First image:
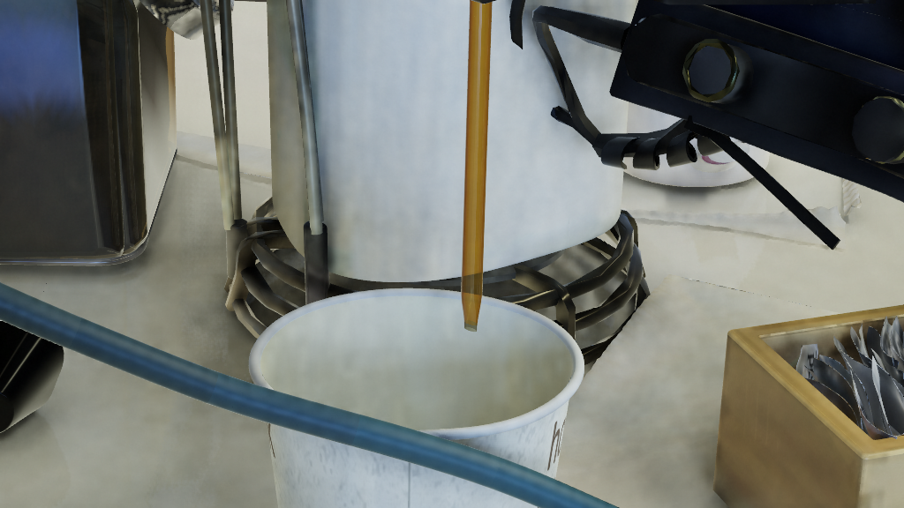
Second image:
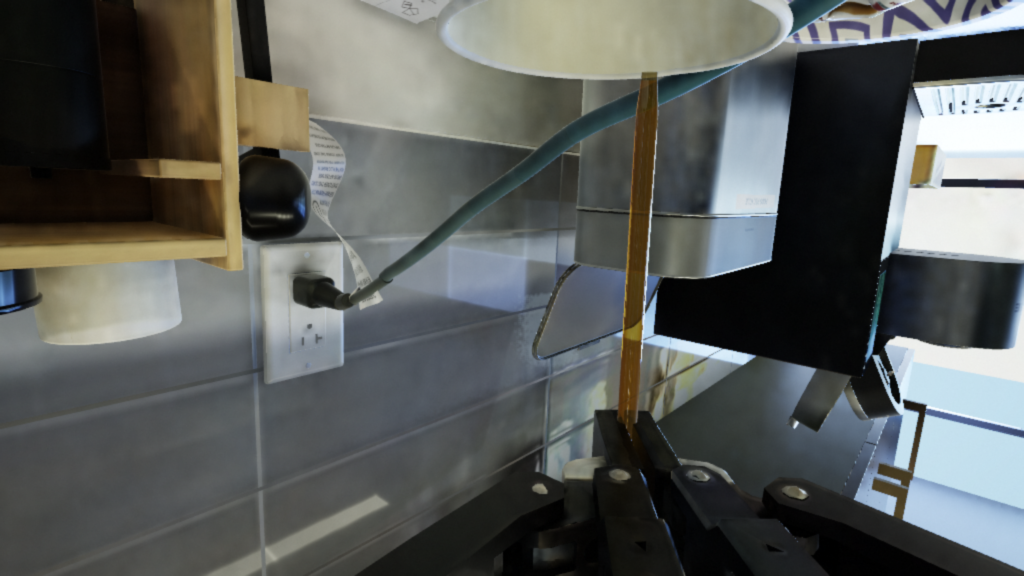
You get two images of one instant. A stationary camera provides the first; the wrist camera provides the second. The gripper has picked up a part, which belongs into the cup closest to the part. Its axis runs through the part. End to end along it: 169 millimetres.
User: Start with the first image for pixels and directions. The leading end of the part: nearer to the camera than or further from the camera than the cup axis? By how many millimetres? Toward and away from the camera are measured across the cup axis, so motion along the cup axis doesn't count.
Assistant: 0.6 mm nearer

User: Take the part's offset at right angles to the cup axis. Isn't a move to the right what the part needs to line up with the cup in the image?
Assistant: No

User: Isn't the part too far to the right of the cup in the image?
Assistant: Yes

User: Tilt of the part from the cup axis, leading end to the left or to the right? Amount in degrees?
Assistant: 0 degrees

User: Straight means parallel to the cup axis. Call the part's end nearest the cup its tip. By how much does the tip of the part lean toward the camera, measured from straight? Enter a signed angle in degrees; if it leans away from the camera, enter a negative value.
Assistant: -2°
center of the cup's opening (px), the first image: (416, 356)
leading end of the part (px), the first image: (470, 329)
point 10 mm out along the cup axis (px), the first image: (417, 322)
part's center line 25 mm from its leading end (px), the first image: (473, 244)
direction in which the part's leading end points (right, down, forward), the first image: [-0.02, 0.90, 0.43]
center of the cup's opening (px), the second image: (604, 44)
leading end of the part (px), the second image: (649, 72)
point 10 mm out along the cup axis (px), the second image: (601, 83)
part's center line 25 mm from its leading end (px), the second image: (643, 173)
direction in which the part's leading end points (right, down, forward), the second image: [0.02, -0.98, -0.20]
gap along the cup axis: 8.7 mm
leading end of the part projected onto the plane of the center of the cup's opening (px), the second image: (652, 35)
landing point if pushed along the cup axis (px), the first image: (469, 358)

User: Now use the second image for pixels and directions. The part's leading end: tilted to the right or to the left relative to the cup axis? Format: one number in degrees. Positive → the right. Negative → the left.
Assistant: -1
